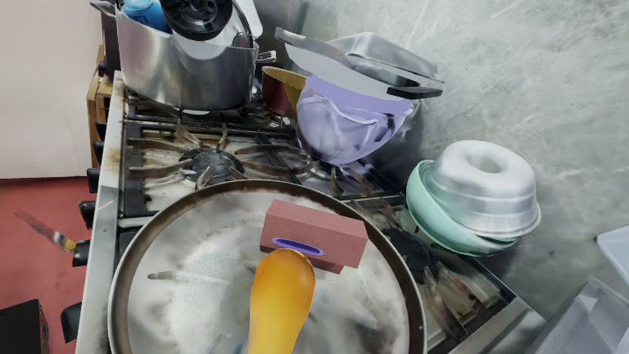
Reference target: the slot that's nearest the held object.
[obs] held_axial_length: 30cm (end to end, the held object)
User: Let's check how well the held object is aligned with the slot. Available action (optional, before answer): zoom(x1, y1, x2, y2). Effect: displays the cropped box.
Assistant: zoom(200, 144, 410, 354)
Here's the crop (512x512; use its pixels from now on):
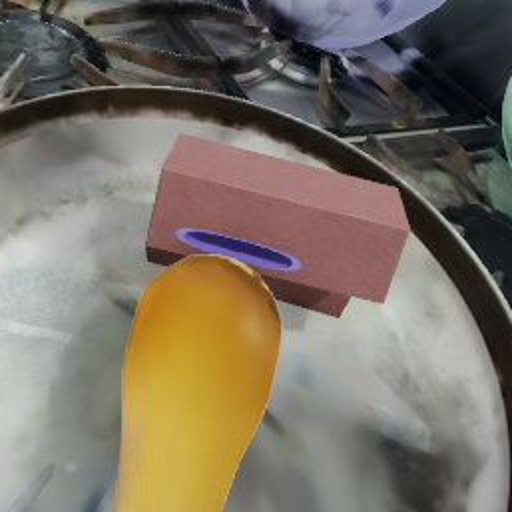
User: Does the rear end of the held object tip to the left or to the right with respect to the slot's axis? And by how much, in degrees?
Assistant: left, 0.3 deg
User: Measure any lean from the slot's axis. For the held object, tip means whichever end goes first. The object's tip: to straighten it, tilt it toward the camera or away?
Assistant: Away, by 3.8°.
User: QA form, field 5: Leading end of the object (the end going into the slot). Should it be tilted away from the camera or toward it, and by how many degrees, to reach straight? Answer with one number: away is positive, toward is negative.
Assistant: 3.8°
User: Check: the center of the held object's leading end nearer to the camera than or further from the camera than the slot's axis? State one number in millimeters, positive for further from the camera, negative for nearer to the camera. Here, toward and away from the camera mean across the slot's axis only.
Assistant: -2
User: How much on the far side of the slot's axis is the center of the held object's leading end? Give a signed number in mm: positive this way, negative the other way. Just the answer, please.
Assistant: -2
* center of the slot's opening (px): (238, 250)
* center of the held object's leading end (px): (225, 259)
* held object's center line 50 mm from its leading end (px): (199, 369)
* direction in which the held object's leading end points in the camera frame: [0.06, -0.35, 0.94]
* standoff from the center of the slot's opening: 10 mm
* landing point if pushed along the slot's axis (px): (228, 243)
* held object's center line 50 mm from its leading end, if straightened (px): (201, 360)
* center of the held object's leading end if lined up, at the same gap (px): (235, 266)
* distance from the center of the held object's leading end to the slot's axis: 5 mm
